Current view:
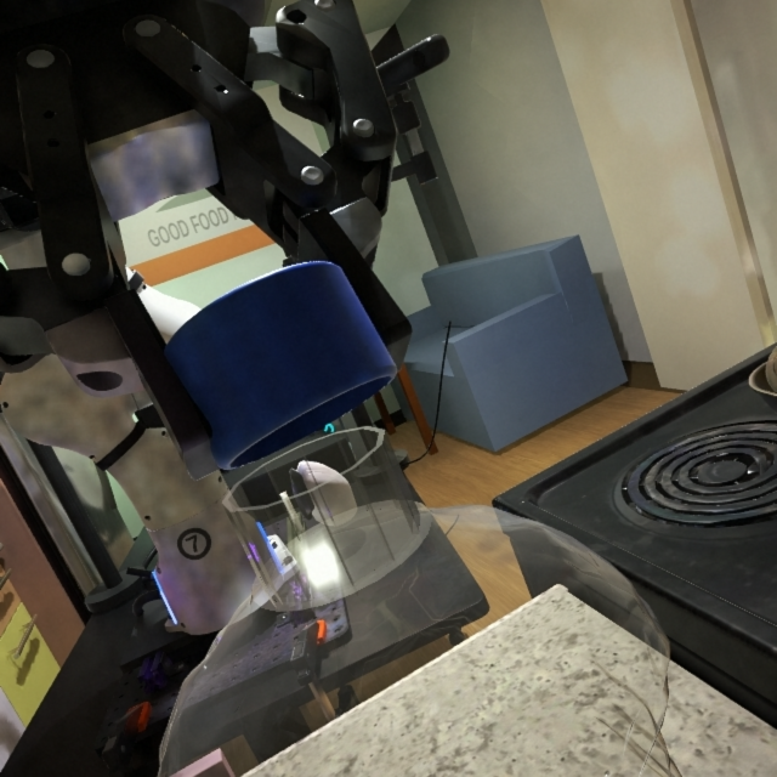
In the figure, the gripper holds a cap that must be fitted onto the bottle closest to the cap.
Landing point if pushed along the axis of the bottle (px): (326,453)
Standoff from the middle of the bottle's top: 0.7 cm
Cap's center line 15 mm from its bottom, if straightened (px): (284,356)
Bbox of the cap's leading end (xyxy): [220, 371, 400, 472]
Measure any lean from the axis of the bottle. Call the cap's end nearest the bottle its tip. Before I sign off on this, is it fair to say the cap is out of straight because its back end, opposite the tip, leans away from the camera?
Yes
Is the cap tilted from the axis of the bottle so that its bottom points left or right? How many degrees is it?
5.0° right
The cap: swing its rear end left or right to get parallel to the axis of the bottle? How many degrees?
5.0° right
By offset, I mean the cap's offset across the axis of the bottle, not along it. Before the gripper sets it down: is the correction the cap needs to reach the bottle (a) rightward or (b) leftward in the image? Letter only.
b
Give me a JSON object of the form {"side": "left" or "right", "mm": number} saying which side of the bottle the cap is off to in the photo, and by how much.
{"side": "right", "mm": 5}
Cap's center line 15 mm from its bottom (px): (278,360)
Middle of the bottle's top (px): (304,465)
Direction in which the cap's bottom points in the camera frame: [0.49, 0.86, -0.10]
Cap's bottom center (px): (312,422)
